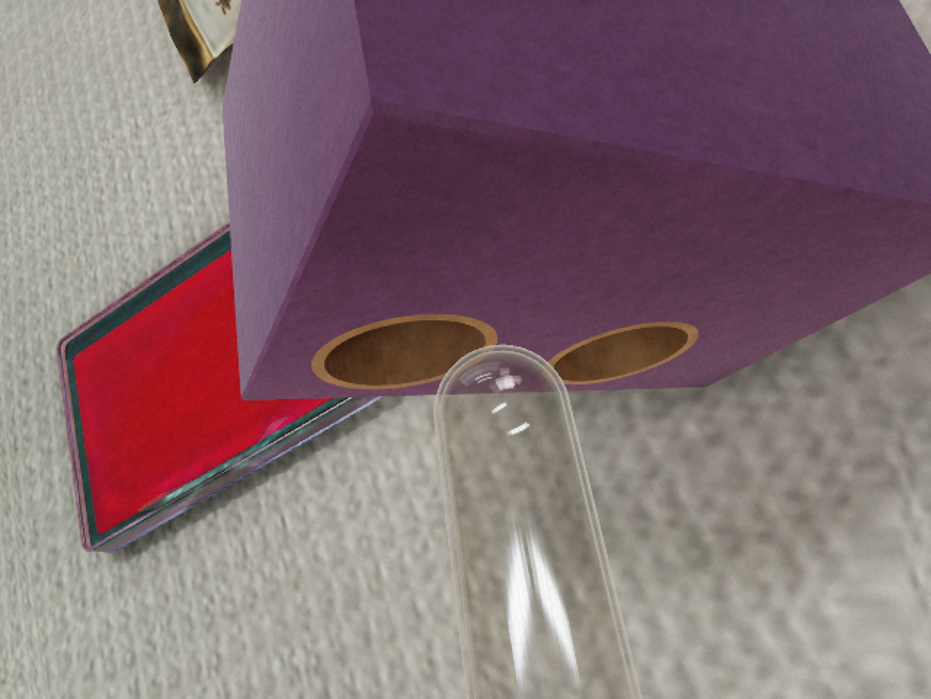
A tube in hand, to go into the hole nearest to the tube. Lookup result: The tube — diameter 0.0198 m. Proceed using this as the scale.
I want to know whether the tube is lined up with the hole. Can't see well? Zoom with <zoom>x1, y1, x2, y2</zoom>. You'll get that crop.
<zoom>300, 120, 860, 680</zoom>
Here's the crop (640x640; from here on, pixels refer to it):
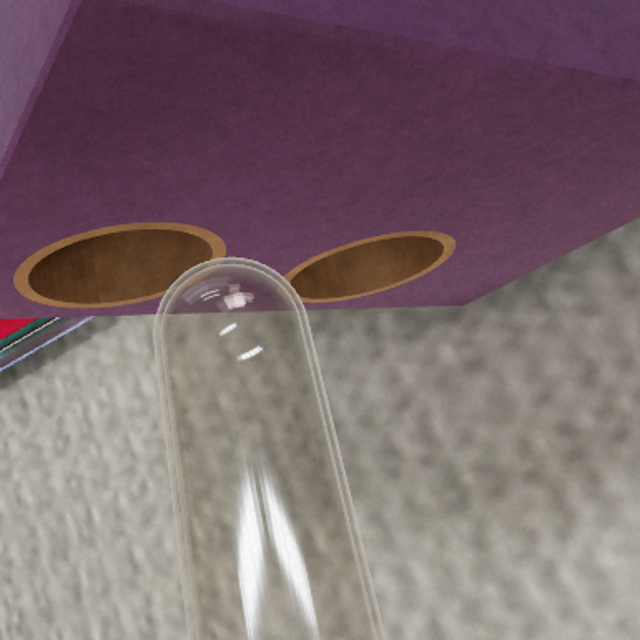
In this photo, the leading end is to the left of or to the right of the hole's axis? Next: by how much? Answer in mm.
Right, 13 mm
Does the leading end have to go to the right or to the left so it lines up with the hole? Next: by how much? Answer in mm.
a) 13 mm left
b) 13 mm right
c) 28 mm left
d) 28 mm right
a
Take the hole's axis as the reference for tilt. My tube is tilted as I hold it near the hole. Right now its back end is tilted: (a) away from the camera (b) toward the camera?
b
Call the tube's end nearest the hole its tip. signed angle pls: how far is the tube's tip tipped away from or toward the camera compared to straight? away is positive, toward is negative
+11°
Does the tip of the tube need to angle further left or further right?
Further left
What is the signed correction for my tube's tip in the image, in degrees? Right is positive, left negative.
-2°
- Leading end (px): [219, 269]
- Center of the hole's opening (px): [122, 270]
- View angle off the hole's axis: 68°
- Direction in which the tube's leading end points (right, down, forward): [-0.13, -0.83, 0.54]
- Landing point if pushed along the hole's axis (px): [215, 251]
